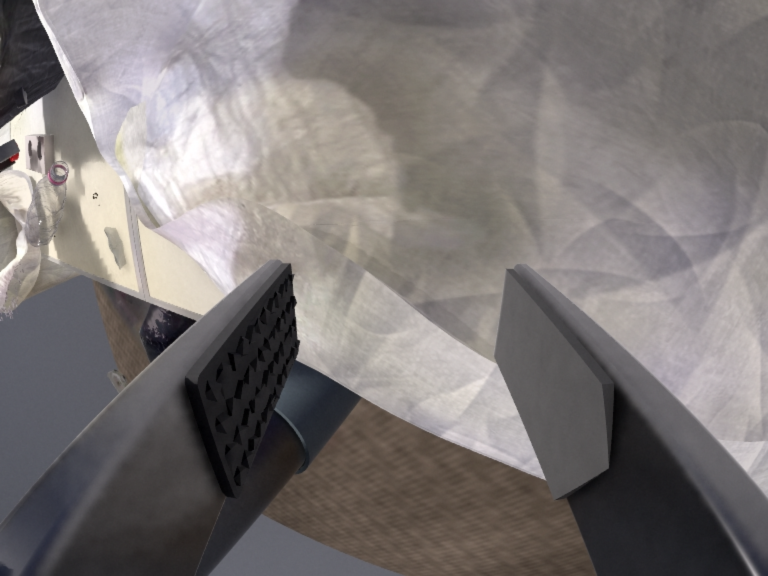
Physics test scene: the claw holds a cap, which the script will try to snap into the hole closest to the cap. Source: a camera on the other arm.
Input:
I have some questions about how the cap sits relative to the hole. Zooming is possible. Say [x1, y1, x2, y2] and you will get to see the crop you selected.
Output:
[0, 100, 100, 200]
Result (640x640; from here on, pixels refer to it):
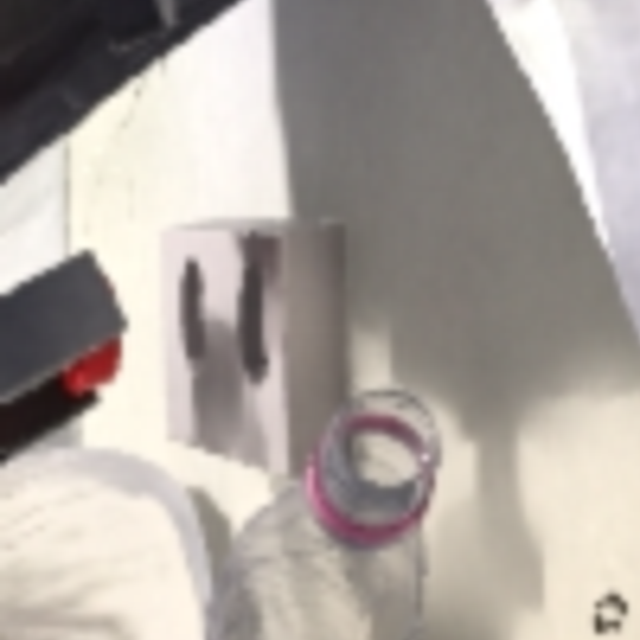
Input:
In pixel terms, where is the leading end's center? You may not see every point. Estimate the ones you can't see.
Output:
(106, 326)
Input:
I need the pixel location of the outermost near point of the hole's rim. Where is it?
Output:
(206, 313)
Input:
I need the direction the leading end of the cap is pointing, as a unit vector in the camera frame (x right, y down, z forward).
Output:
[0.30, -0.40, 0.86]
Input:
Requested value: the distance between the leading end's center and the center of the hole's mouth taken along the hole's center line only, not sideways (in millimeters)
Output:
26.4 mm
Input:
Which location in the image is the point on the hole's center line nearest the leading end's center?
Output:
(107, 333)
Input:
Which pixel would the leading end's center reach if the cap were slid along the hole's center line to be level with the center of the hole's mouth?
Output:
(192, 309)
